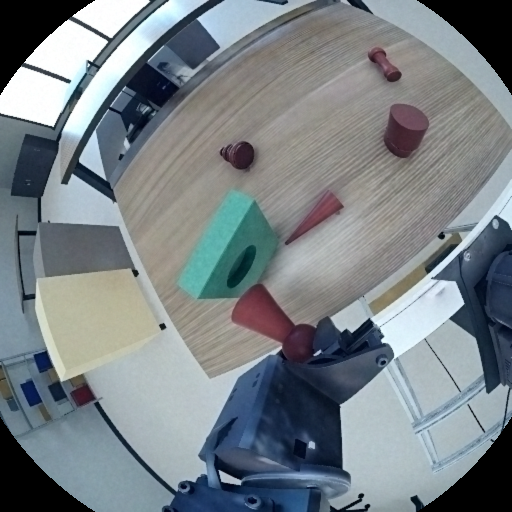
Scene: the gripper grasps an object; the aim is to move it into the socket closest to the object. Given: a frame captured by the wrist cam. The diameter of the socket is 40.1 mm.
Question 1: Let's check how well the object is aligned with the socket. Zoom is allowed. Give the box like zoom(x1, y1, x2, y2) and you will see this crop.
zoom(170, 200, 350, 380)
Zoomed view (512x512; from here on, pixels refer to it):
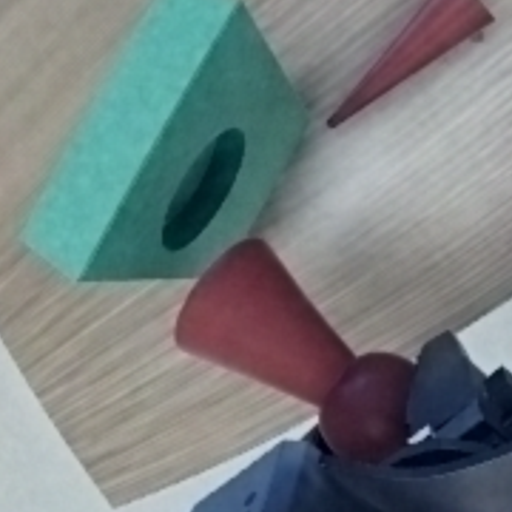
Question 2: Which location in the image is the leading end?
[218, 291]
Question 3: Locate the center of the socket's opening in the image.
[205, 191]
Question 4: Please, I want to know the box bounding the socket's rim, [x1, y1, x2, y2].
[162, 127, 245, 252]
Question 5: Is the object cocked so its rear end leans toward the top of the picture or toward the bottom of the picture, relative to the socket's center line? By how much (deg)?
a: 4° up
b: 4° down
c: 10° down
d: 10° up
b
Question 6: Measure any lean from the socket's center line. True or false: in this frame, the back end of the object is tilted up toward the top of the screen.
False
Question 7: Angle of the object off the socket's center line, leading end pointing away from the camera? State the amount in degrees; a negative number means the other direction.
7
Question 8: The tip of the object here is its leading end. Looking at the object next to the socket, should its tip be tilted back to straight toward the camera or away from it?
Its tip should be tilted back toward the camera.
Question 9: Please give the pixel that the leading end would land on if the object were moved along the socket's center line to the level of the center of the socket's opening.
[167, 259]
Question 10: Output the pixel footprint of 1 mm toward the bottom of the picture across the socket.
3.5
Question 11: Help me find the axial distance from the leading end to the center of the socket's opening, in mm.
17.7
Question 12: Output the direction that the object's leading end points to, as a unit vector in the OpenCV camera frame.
[-0.77, -0.48, 0.42]
